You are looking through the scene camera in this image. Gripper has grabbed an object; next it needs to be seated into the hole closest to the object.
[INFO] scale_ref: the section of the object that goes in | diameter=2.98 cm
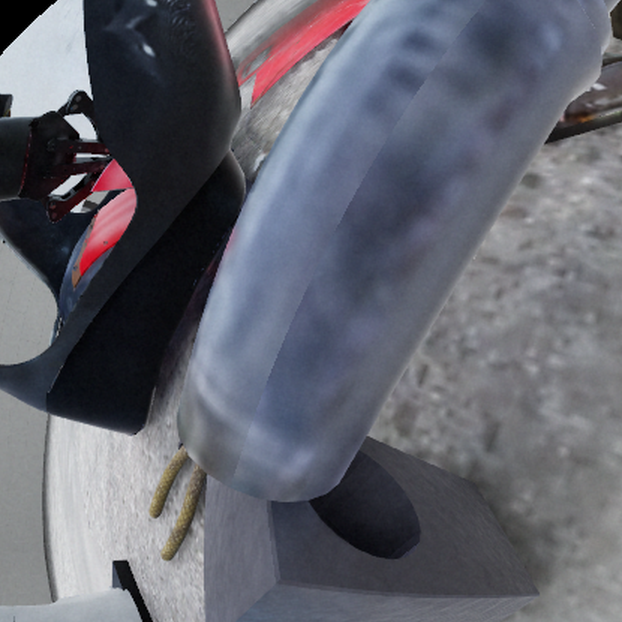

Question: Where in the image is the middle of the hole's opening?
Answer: [363, 494]
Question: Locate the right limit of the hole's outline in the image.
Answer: [420, 540]
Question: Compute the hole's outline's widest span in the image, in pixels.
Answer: 153 px
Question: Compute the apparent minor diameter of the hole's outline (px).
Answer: 81 px
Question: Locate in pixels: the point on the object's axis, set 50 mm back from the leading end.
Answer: [411, 136]
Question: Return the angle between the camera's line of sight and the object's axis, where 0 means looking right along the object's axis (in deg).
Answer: 54.1°
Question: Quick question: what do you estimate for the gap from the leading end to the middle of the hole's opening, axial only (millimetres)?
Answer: 3.8 mm
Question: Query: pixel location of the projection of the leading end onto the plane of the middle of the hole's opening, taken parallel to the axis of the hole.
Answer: [254, 448]
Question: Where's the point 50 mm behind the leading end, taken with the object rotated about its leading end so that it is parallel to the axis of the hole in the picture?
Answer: [470, 180]
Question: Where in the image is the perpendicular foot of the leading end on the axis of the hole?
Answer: [374, 483]
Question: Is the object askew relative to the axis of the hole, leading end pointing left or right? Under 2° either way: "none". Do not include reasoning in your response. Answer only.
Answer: Right
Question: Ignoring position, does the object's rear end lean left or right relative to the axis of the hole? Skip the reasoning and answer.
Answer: Left
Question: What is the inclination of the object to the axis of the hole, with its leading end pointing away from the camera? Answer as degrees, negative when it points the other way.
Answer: 5.0
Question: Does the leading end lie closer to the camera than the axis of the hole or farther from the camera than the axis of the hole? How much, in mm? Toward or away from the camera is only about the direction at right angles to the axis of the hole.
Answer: Closer, 12.1 mm
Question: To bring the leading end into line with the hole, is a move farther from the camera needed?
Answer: Yes
